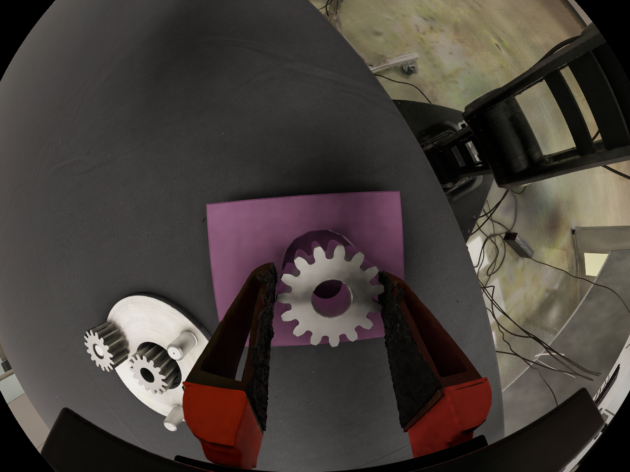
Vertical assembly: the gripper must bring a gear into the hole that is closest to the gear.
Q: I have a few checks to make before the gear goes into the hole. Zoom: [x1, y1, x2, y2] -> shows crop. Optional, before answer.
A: [240, 200, 400, 360]
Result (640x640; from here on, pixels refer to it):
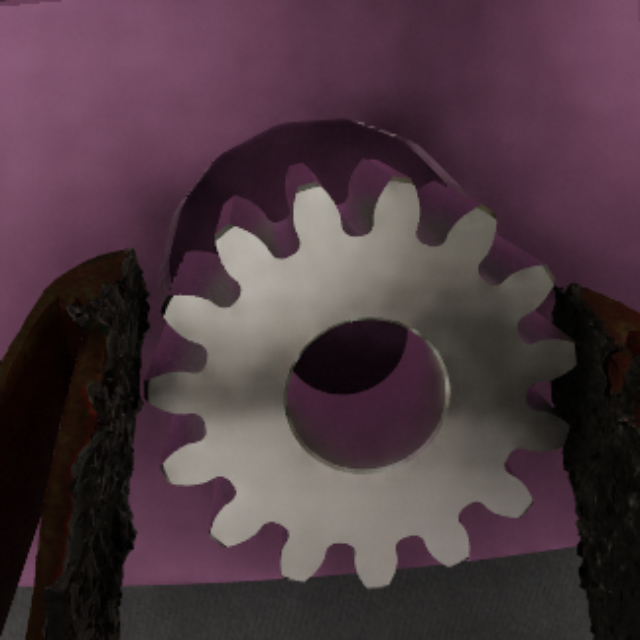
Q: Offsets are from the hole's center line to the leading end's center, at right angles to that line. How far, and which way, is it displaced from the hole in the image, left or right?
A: 1 mm right
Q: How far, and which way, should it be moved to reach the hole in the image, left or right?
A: 1 mm left
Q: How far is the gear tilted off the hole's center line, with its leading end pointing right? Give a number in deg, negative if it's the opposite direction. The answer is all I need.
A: -1
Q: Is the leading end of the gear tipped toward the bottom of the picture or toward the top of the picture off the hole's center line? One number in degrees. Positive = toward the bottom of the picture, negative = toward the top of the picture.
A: -1
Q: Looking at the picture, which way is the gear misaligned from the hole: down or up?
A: Down
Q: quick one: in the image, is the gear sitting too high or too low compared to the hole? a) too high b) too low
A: b
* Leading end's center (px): x=344, y=333
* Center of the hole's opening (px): x=326, y=286
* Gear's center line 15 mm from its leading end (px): x=357, y=368
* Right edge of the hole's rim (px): x=491, y=283
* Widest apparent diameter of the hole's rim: 331 px
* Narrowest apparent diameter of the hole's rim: 322 px
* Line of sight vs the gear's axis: 15 degrees
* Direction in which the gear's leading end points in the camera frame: [-0.05, -0.05, 1.00]
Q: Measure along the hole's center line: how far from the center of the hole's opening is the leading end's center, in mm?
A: Can't tell exactly from nearly end-on: probably 13 to 27 mm. A side view would help.
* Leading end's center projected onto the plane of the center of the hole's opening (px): x=333, y=301
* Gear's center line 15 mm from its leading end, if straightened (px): x=354, y=365
